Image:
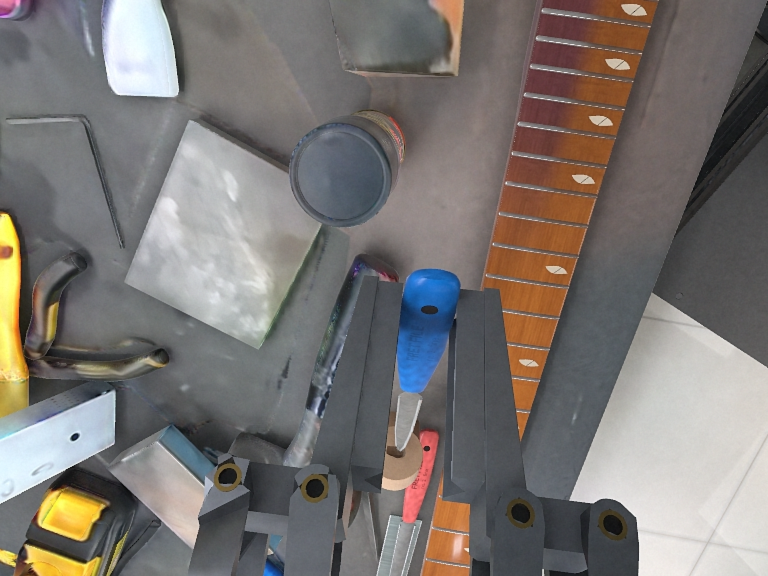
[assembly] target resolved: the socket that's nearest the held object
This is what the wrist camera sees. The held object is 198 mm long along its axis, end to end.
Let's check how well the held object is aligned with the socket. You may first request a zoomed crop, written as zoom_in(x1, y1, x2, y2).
zoom_in(350, 390, 450, 490)
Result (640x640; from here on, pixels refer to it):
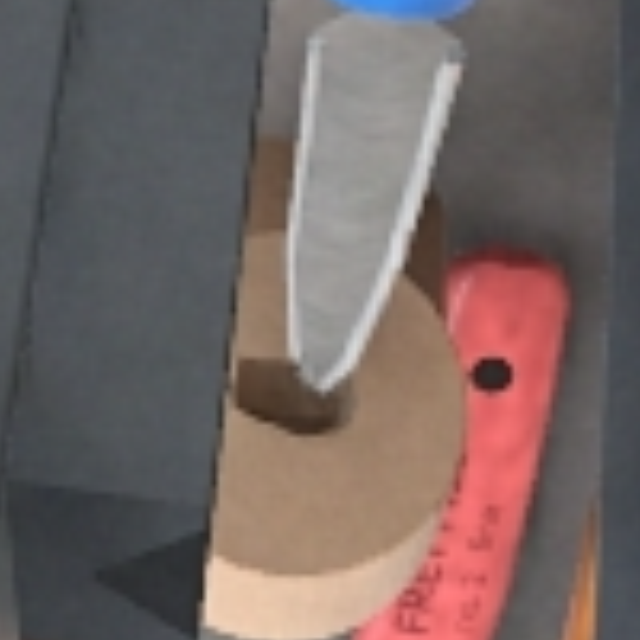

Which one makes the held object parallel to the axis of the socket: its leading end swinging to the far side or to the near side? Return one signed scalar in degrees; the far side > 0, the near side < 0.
-5

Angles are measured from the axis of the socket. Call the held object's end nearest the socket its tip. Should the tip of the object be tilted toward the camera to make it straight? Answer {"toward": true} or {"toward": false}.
{"toward": true}
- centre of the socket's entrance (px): [293, 398]
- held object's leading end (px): [318, 386]
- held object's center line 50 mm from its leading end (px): [348, 239]
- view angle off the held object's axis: 14°
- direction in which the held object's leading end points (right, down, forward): [-0.02, 0.52, 0.85]
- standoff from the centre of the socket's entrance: 4.8 mm
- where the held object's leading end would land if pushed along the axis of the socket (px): [315, 402]
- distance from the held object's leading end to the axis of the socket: 2.1 mm
